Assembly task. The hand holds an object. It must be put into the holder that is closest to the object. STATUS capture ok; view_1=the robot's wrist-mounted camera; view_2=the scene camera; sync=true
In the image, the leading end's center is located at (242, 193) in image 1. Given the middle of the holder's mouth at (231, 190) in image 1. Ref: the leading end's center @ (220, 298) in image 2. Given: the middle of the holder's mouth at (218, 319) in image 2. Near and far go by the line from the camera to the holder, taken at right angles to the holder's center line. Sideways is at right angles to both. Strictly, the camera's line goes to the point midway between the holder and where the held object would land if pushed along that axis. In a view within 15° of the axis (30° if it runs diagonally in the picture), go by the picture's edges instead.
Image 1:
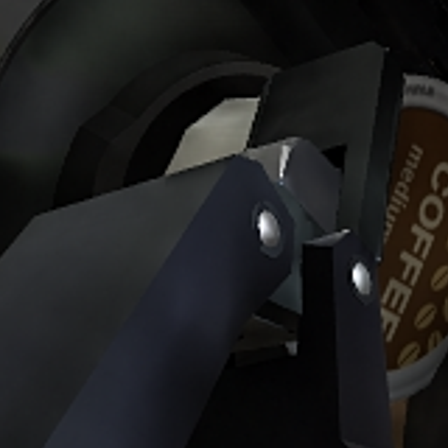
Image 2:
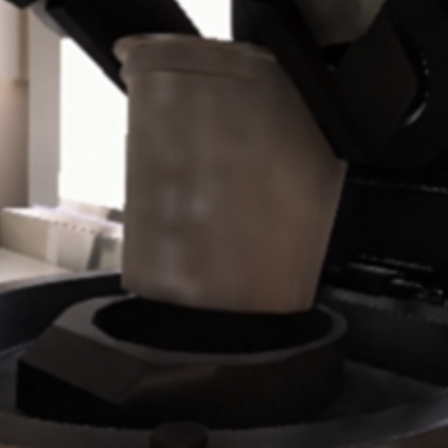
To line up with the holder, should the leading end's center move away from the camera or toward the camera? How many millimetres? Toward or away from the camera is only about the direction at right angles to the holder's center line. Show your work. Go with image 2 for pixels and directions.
Image 2: leading end at (220, 298), holder at (218, 319)
Image 1: leading end at (242, 193), holder at (231, 190)
Let g be the gap along the axis, d the offset away from image 2's camera, and s the offset to the right in image 2
s ≈ 0.0 mm
In image 2 it looks 4.1 mm out along the axis: 0.97 g + 0.26 d = 4.1
In image 1 it looks -0.5 mm across the axis (down is positive): -0.83 d - 0.55 s = -0.5
Solving: g = 4.1 mm, d = 0.6 mm
Answer: 0.6 mm toward
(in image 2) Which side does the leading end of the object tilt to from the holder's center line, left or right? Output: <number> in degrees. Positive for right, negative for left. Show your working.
Leading end at (220, 298)
30 mm back along its center line: (241, 148)
If it were straight, that would be at (226, 146)
The difference has a component of 15.5 px right
At about 5.27 px/mm, that's 15.5 / 5.27 = 2.9 mm
Its back end leans asin(2.9 / 30) = 6° that way, so its leading end points left
Answer: -6
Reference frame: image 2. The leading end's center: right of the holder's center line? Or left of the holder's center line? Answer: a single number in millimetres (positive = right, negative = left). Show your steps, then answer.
Leading end at (220, 298), holder at (218, 319)
Gap along the axis ≈ 4.1 mm
Pushed straight in, it lands at (219, 318)
Its miss has a component of 0.2 px right
Scale that way ≈ 5.23 px/mm
Offset = 0.2 / 5.23 = 0.0 mm
Answer: 0.0
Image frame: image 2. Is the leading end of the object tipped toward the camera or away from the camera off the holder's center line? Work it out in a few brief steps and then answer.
If it were straight, the object would be seen about 77° from end-on
It's seen about 83° from end-on
Its back end leans 83 - 77 = 6° away from the camera, so its leading end points toward the camera
Answer: Toward
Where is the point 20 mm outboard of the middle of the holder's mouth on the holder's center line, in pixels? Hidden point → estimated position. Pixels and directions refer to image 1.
(285, 221)
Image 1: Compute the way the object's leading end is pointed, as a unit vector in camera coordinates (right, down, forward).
[-0.64, -0.10, 0.76]
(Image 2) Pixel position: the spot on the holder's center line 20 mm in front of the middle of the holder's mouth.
(223, 219)
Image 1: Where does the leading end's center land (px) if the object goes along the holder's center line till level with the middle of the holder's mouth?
(231, 187)
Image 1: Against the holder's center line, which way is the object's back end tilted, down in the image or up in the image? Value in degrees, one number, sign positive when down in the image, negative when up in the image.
-8
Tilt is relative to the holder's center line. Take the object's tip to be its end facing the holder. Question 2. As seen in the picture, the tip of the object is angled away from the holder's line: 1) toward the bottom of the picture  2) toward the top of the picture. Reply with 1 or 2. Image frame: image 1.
1
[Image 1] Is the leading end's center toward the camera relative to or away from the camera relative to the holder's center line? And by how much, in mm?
0.3 mm toward
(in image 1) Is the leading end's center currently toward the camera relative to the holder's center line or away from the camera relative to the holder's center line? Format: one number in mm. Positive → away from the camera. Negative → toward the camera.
-0.3
